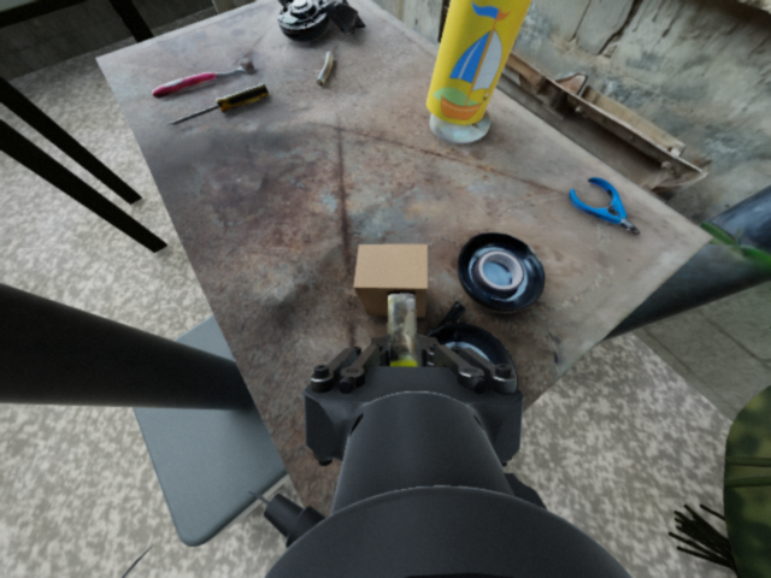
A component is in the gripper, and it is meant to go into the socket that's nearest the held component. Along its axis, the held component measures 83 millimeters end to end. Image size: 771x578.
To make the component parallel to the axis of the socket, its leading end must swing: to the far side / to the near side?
near side
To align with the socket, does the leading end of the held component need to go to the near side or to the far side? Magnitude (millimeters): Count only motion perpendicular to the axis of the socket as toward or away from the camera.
Hard to tell from this view: probably between 6.0 mm to the near side and 6.0 mm to the far side. I'd look again from closer, or from another side.
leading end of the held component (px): (401, 296)
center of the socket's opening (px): (401, 293)
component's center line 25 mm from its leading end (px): (402, 321)
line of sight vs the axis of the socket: 66°
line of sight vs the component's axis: 60°
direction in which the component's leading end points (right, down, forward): [0.00, -0.85, 0.52]
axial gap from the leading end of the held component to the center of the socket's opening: 4.0 mm
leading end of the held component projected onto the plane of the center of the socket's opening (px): (401, 292)
